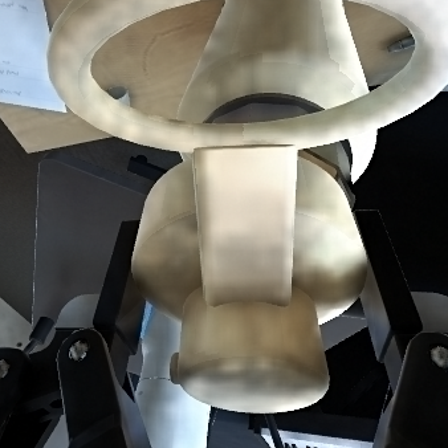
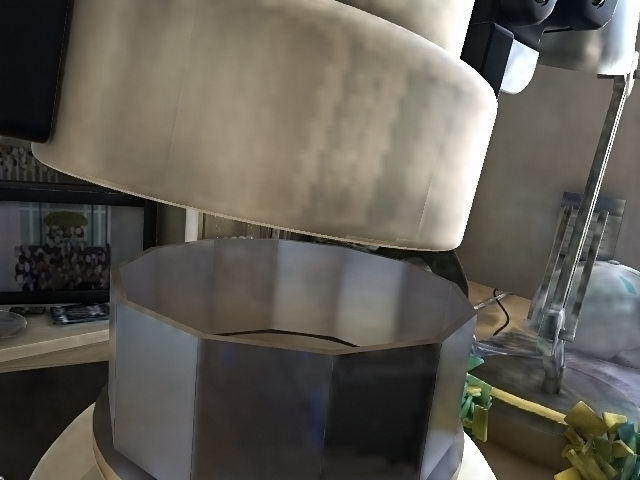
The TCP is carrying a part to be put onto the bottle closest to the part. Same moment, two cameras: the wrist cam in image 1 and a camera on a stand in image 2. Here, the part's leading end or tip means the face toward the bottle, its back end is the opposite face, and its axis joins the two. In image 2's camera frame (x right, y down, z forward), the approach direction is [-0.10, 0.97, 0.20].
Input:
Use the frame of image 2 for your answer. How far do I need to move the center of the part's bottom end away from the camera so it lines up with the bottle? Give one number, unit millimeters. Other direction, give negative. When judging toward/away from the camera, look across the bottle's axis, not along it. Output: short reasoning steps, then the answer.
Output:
Image 2: leading end at (259, 198), bottle at (296, 276)
Image 1: leading end at (242, 224), bottle at (264, 205)
Let g be the gap along the axis, d the offset away from image 2's camera, and s the offset to the right in image 2
s ≈ -7.8 mm
In image 2 it looks 13.1 mm out along the axis: 0.96 g + 0.28 d + 0.01 s = 13.1
In image 1 it looks 7.3 mm out along the axis: 0.72 g - 0.63 d + 0.27 s = 7.3
Solving: g = 13.6 mm, d = 0.6 mm
Answer: -0.6
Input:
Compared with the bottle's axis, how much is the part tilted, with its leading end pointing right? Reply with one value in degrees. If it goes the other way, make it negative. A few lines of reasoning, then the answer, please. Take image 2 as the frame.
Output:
Leading end at (259, 198)
30 mm back along its center line: (296, 24)
If it were straight, that would be at (273, 17)
The difference has a component of 22.7 px right
At about 6.04 px/mm, that's 22.7 / 6.04 = 3.8 mm
Its back end leans asin(3.8 / 30) = 7° that way, so its leading end points left
Answer: -7
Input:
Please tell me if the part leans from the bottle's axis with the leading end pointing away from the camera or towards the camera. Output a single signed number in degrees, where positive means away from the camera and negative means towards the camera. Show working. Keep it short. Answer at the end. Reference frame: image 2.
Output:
Leading end at (259, 198)
30 mm back along its center line: (296, 24)
If it were straight, that would be at (273, 17)
The difference has a component of 2.2 px away from the camera
At about 1.38 px/mm, that's 2.2 / 1.38 = 1.6 mm
Its back end leans asin(1.6 / 30) = 3° that way, so its leading end points towards the camera
Answer: -3
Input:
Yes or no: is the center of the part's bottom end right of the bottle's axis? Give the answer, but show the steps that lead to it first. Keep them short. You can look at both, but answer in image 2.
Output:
Leading end at (259, 198), bottle at (296, 276)
Gap along the axis ≈ 13.6 mm
Pushed straight on, it lands at (253, 272)
Its miss has a component of 42.6 px left
Scale that way ≈ 5.48 px/mm
Offset = 42.6 / 5.48 = 7.8 mm
Answer: no
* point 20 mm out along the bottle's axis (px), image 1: (260, 248)
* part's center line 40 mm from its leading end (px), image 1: (247, 339)
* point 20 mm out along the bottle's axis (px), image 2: (306, 166)
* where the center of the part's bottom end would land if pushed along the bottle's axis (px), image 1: (246, 197)
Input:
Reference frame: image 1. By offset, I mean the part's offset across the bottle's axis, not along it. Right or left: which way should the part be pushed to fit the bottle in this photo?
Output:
It should be pushed to the right.
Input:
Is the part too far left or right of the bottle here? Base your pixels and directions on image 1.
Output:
left
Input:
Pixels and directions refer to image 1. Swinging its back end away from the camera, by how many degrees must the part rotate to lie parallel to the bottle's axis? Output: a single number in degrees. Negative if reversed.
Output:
0
